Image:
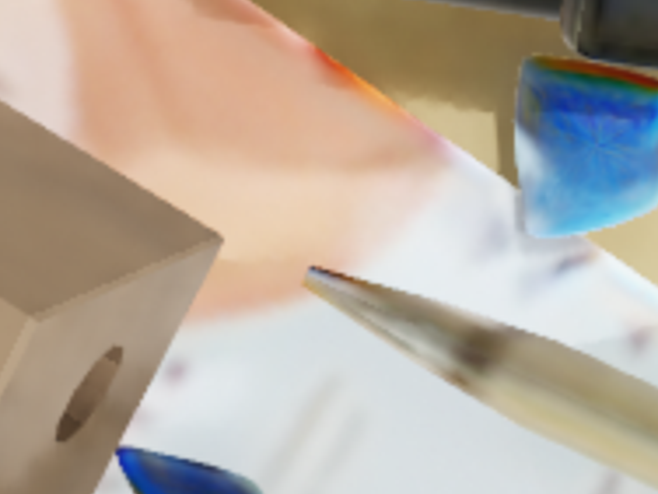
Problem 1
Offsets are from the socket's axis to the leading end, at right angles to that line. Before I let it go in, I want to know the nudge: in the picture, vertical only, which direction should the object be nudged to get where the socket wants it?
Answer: Down
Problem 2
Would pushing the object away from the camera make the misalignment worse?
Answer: Yes
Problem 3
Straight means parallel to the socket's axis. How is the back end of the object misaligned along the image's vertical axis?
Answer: Tilted up
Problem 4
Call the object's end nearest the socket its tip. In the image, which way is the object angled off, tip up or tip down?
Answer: Tip down
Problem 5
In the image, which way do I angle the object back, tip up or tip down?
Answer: Tip up
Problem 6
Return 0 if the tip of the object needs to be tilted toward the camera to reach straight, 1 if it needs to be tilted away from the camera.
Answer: 1
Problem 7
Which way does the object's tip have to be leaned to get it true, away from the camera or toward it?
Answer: Away
